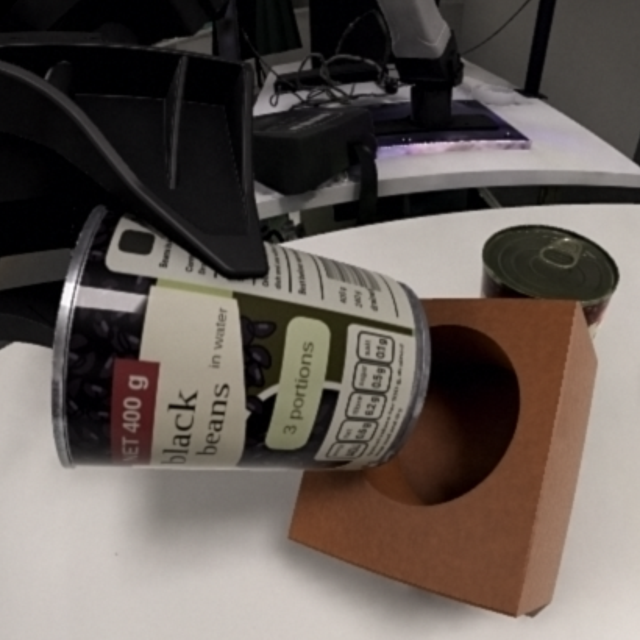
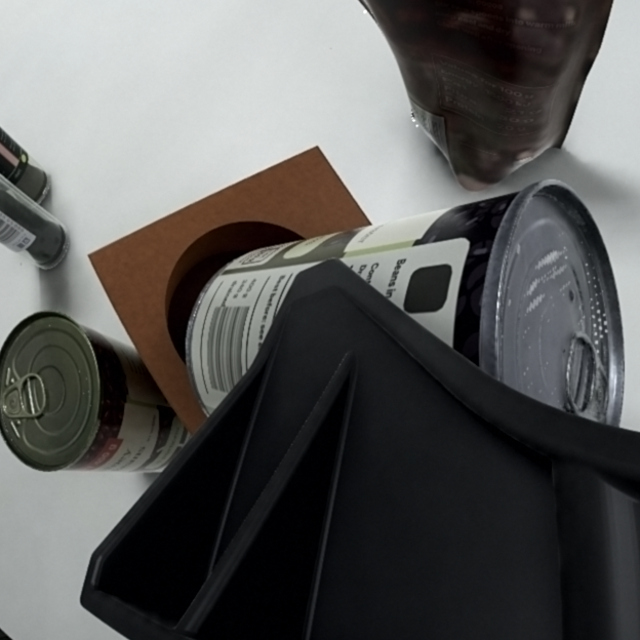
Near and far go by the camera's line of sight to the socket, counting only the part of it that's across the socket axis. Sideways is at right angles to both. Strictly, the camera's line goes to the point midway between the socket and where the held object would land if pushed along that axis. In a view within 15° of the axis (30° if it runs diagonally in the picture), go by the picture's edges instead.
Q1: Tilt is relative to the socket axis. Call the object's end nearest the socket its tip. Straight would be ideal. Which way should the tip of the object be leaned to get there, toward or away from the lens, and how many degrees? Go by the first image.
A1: Away from the lens, 14°

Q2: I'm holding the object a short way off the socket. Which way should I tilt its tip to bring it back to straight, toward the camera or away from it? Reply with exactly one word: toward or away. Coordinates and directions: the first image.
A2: away

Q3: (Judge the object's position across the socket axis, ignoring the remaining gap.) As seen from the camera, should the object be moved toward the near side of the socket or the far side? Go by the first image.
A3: near

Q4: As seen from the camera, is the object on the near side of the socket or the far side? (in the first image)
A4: far

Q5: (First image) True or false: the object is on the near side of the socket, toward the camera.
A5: False

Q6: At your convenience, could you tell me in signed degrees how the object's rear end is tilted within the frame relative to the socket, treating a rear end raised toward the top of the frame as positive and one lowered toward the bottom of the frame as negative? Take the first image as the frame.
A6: -22°

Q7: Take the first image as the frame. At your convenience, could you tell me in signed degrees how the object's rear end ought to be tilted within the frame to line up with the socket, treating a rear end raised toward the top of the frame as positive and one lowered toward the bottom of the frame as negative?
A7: +22°
